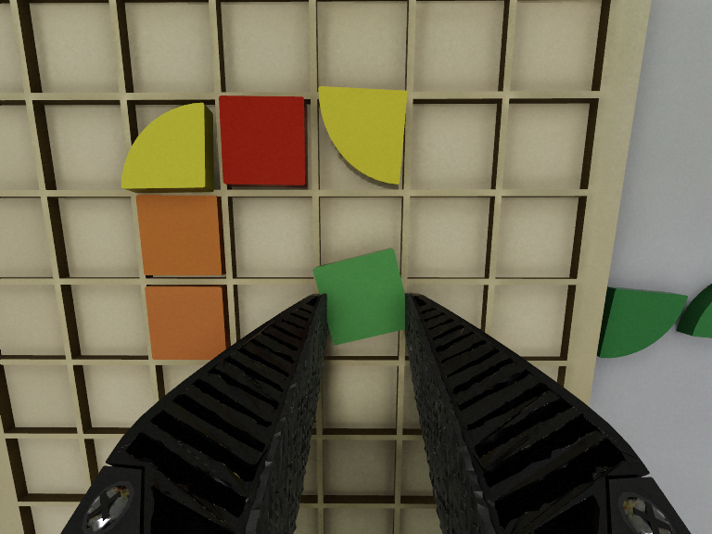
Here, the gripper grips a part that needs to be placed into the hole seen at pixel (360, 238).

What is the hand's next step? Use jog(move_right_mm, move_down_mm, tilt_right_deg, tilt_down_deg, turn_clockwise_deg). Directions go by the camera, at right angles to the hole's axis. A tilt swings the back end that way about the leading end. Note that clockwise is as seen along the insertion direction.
jog(-0.8, -18.9, 2, 0, 15)

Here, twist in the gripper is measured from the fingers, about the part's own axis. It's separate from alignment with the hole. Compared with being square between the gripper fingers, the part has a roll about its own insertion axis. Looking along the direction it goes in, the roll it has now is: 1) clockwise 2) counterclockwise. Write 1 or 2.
2

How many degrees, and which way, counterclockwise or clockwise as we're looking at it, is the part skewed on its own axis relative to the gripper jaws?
14 degrees counterclockwise
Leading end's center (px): (363, 294)
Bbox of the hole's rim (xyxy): [318, 195, 403, 279]
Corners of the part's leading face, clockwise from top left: (315, 266), (392, 247), (410, 322), (335, 339)
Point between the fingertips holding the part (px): (365, 300)
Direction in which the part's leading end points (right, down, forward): [0.03, -0.14, 0.99]
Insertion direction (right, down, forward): [0.01, -0.13, 0.99]

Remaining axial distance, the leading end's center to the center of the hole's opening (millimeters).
Hard to tell from nearly end-on: probably 0 to 9 mm. A look from the side would help.
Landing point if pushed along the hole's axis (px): (362, 293)
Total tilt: 2°
